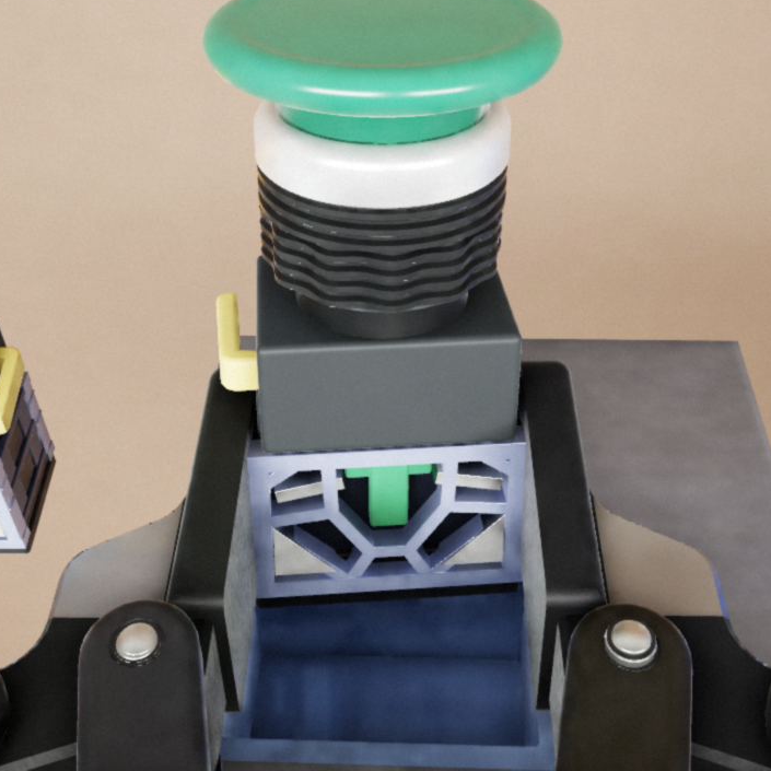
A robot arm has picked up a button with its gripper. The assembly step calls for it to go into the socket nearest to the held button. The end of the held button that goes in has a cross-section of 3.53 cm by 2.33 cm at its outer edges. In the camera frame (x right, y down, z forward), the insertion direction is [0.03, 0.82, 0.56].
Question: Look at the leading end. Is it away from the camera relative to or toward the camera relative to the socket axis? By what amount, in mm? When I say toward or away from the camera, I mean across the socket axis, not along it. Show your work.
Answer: Leading end at (381, 546), socket at (383, 645)
Gap along the axis ≈ 9.1 mm
Pushed straight in, it lands at (382, 588)
Its miss has a component of 56.7 px away from the camera
Scale that way ≈ 6.01 px/mm
Offset = 56.7 / 6.01 = 9.4 mm
Answer: 9.4 mm away

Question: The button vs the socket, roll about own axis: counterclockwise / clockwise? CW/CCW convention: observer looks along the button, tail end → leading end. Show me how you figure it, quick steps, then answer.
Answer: Across its leading end, its midline runs from (255, 553) to (505, 538)
Matched to the socket, that would run from (256, 541) to (507, 550)
So it's rolled about 8° counterclockwise
Answer: Counterclockwise

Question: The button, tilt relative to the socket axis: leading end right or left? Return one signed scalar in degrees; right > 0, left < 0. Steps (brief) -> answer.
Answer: Leading end at (381, 546)
50 mm back along its center line: (381, 228)
If it were straight, that would be at (371, 258)
The difference has a component of 11.6 px right
At about 8.46 px/mm, that's 11.6 / 8.46 = 1.4 mm
Its tail end leans asin(1.4 / 50) = 2° that way, so its leading end points left
Answer: -2

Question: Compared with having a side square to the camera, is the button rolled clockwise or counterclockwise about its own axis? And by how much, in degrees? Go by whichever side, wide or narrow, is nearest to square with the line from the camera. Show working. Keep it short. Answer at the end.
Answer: Across its leading end, its midline runs from (255, 553) to (505, 538)
Square to the camera, that would run from (255, 545) to (506, 546)
So it's rolled about 5° counterclockwise
Answer: 5° counterclockwise

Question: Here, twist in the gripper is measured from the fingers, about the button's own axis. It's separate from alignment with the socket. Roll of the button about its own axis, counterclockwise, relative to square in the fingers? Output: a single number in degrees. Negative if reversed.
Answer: 7

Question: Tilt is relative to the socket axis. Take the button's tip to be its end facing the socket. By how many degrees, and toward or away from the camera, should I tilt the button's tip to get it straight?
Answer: 8 degrees, away from the camera.

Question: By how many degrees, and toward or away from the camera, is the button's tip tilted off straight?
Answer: 8 degrees, toward the camera.

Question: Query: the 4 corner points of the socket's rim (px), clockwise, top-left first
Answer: (249, 557), (526, 563), (539, 747), (220, 737)

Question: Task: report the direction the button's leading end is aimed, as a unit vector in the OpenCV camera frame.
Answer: [0.00, 0.89, 0.45]

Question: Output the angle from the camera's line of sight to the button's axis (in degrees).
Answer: 48
